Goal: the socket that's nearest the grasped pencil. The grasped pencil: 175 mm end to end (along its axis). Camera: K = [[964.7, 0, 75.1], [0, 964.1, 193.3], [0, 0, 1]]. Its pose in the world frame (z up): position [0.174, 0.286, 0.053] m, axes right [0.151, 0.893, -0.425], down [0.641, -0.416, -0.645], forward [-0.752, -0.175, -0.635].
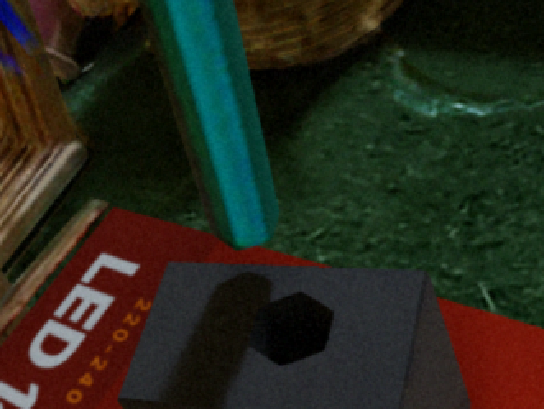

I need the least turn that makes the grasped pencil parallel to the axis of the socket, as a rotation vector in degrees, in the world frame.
[7, -7, 0]
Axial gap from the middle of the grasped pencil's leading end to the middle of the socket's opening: 7.3 mm
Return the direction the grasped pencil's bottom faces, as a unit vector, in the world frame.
[-0.13, -0.13, -0.98]
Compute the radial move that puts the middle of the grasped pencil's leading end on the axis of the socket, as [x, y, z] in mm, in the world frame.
[9.6, -0.2, 0.0]
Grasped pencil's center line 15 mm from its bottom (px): [222, 136]
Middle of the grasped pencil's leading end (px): [246, 225]
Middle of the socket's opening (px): [290, 328]
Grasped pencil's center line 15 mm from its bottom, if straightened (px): [199, 131]
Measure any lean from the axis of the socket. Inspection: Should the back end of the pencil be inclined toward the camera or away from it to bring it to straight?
The back end should be inclined 8° away from the camera.
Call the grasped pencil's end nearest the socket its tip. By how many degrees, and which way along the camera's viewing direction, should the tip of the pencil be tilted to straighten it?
8° toward the camera
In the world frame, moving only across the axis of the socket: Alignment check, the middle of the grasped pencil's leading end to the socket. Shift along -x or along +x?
+x
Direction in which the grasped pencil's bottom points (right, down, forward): [0.29, 0.61, 0.74]
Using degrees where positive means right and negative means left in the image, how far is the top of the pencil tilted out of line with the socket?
7°
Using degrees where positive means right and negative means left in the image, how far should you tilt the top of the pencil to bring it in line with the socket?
-7°
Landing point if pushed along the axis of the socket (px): [266, 265]
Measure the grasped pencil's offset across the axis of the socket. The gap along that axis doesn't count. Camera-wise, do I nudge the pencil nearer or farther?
nearer
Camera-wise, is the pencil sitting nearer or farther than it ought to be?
farther
